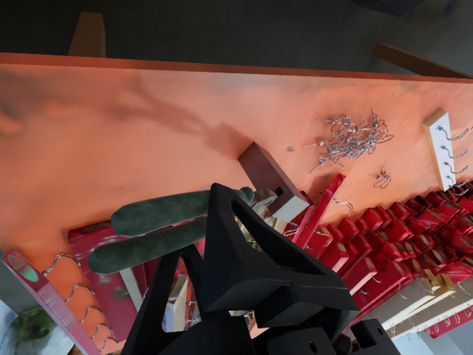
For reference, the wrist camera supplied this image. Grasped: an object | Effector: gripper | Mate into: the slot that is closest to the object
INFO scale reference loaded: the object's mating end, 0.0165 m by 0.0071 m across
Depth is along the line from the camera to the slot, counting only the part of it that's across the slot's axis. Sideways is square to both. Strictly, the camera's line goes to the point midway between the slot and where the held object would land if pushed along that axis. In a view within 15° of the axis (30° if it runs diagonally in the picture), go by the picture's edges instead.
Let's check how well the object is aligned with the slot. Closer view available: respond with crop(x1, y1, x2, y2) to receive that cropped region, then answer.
crop(200, 130, 300, 230)
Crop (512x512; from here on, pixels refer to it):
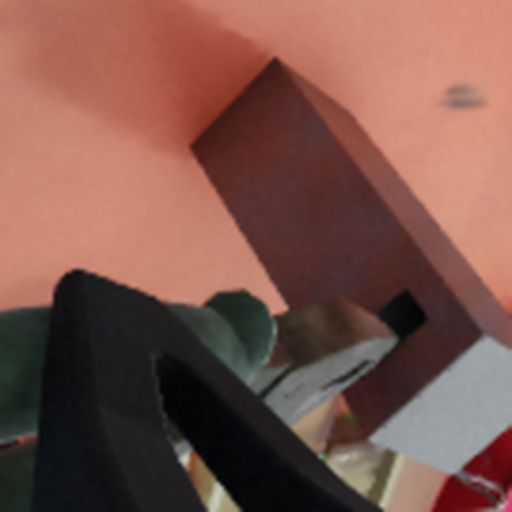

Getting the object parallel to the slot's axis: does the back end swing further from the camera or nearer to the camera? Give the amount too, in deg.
Further, 17°

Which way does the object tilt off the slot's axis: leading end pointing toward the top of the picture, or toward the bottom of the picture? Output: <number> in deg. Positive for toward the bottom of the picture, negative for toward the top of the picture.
-17

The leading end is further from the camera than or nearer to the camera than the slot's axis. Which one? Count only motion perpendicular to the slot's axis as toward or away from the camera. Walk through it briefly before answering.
Leading end at [379, 345], slot at [383, 333]
Gap along the axis ≈ 3.9 mm
Pushed straight in, it lands at [390, 350]
Its miss has a component of 14.1 px nearer to the camera
Scale that way ≈ 4.1 px/mm
Offset = 14.1 / 4.1 = 3.4 mm
=> Nearer

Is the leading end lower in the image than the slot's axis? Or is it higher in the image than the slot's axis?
Lower

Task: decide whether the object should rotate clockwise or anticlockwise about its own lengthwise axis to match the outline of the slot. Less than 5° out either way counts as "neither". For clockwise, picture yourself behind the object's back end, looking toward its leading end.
neither

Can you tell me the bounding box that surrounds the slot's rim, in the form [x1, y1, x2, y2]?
[340, 286, 429, 380]

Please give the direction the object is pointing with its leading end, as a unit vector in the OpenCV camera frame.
[0.55, -0.05, 0.83]

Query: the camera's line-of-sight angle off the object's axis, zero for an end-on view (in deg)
26°

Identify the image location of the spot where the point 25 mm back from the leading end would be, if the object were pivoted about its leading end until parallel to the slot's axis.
[306, 306]
